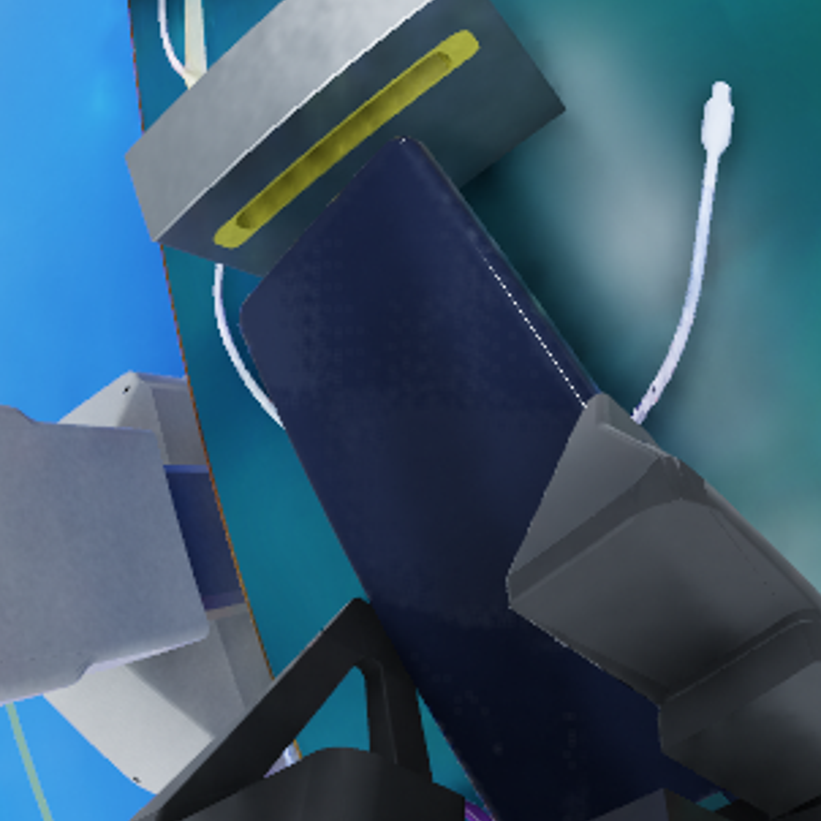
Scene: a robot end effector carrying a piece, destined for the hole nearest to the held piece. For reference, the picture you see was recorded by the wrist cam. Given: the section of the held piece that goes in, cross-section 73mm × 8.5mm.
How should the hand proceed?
Swing the piece's rear end 2.2 degrees left and 6.1 degrees away from the camera, pivoting on its leading end. Roll it 7.1 degrees clockwise, as seen from its rear end. Move the piece 15 mm right and 9 mm toward the camera. Then push it straight in.
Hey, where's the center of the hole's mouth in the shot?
(338, 143)
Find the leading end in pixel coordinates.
(317, 227)
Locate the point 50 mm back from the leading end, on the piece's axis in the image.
(399, 373)
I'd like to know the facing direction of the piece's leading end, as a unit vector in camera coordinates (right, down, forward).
[-0.49, -0.78, 0.39]
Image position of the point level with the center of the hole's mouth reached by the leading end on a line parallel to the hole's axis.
(297, 186)
